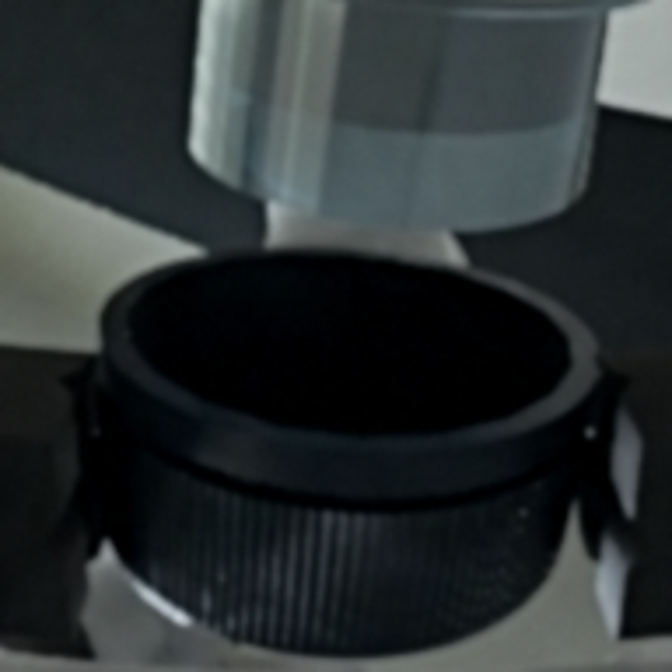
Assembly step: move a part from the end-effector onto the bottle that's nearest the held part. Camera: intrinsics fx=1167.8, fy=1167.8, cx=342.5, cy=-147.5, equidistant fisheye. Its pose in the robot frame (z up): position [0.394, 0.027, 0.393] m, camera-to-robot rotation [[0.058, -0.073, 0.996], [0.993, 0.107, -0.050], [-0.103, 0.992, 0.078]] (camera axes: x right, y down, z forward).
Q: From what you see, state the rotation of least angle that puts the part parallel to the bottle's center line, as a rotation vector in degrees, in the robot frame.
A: [2, 4, 0]
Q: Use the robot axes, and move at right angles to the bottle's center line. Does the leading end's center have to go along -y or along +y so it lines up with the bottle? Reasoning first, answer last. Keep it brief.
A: Move right ≈ 1.4 mm, along [-0.01, 1.00, 0.00]
Move farther from the camera ≈ 9.6 mm, along [1.00, 0.01, 0.00]
y: 1.4 × 1.0 + 9.6 × 0.01 = 1.5 mm
=> +y
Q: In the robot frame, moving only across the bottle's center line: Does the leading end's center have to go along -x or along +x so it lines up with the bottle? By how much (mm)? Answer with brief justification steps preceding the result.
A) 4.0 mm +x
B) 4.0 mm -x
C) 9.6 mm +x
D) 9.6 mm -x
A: Move right ≈ 1.4 mm, along [-0.01, 1.00, 0.00]
Move farther from the camera ≈ 9.6 mm, along [1.00, 0.01, 0.00]
x: 1.4 × -0.01 + 9.6 × 1.0 = 9.6 mm
=> C
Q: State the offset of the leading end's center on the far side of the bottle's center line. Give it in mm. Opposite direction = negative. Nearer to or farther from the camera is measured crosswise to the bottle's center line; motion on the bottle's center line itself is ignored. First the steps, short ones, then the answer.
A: Leading end at x=350, y=328, bottle at x=389, y=153
Gap along the axis ≈ 11.7 mm
Pushed straight on, it lands at x=366, y=192
Its miss has a component of 41.0 px closer to the camera
Scale that way ≈ 4.27 px/mm
Offset = 41.0 / 4.27 = 9.6 mm
=> -9.6
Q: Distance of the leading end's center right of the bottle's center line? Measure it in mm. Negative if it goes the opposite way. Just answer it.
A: -1.4
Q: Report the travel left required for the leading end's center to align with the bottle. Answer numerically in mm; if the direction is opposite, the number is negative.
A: -1.4
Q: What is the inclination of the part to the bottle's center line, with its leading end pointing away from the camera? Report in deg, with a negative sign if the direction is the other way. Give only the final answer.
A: +4
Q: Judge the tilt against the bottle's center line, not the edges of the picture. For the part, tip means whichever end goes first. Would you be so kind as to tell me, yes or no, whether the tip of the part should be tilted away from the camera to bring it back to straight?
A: No
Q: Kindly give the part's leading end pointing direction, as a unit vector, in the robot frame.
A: [0.07, -0.03, -1.00]
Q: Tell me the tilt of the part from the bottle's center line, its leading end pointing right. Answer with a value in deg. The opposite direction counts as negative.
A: -2
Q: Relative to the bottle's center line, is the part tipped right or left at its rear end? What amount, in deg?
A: Right, 2 deg
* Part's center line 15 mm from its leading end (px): x=335, y=488
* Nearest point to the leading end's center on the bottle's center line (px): x=373, y=279
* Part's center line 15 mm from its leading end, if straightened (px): x=331, y=481
